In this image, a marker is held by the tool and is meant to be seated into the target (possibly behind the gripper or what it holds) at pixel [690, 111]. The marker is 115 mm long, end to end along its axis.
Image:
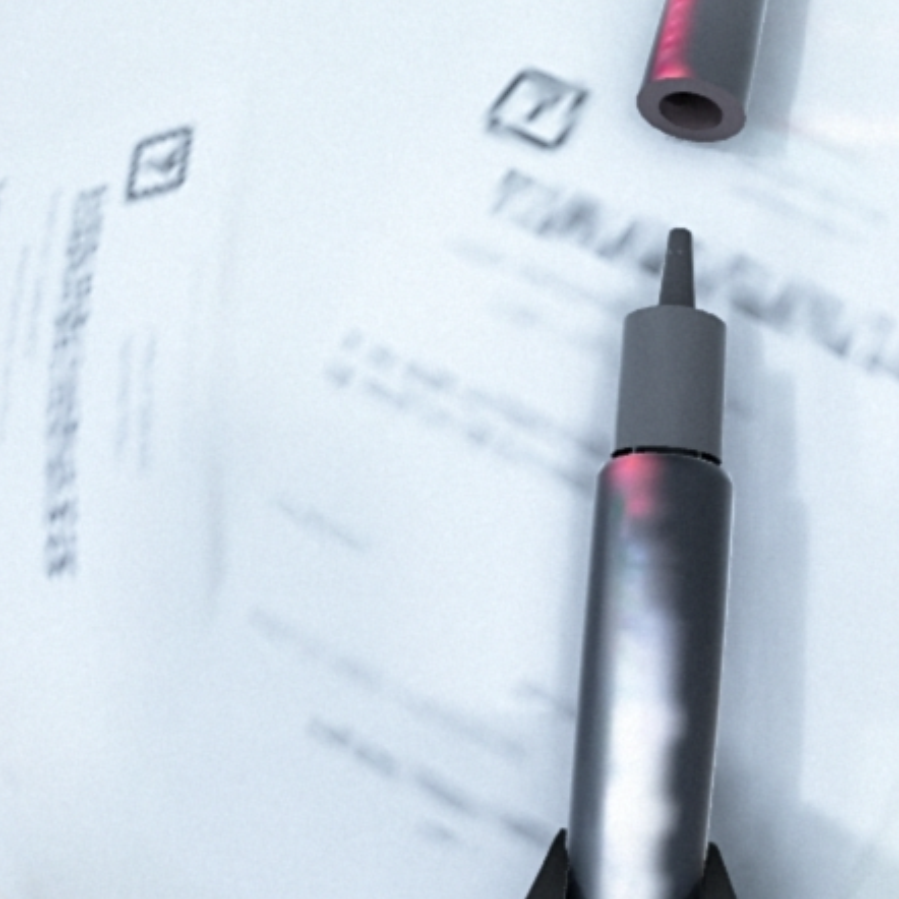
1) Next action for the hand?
Tilt the marker's tail end 8 degrees left and 6 degrees away from the camera, pivoting on its leading end. Shift the marker 0.21 cm left and 0.68 cm away from the camera. Then push it straight in.
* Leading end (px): (680, 231)
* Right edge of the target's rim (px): (723, 118)
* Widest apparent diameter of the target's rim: 66 px
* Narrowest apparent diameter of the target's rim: 36 px
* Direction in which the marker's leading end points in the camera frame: [0.08, -0.97, 0.23]
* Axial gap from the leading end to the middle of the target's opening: 2.21 cm
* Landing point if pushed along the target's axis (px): (712, 86)
